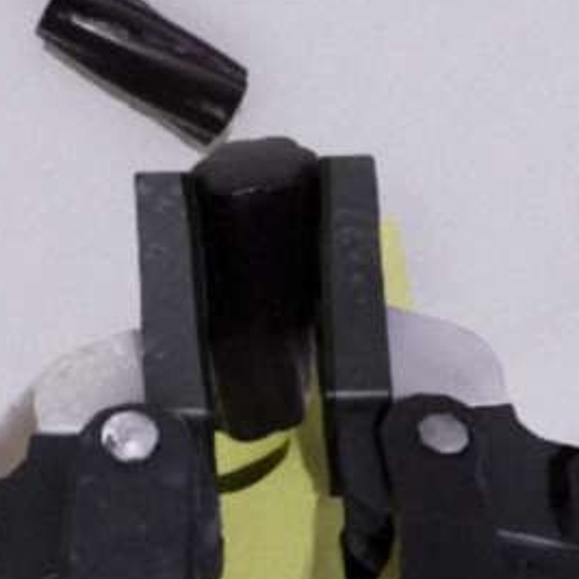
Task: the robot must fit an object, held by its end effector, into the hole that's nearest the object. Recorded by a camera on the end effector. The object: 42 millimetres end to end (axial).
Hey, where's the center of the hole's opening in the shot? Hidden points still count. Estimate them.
(228, 450)
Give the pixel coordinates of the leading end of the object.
(256, 412)
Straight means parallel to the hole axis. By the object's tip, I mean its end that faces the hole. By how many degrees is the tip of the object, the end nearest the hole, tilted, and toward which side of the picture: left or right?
12° to the left
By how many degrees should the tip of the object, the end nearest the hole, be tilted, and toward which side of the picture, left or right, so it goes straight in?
12° to the right
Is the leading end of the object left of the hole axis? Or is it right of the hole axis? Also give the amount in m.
right, 0.006 m
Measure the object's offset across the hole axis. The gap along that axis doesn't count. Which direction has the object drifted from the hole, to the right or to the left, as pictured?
It has drifted to the right.
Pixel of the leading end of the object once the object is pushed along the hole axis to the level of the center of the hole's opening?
(266, 440)
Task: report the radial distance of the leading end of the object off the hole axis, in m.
0.006 m
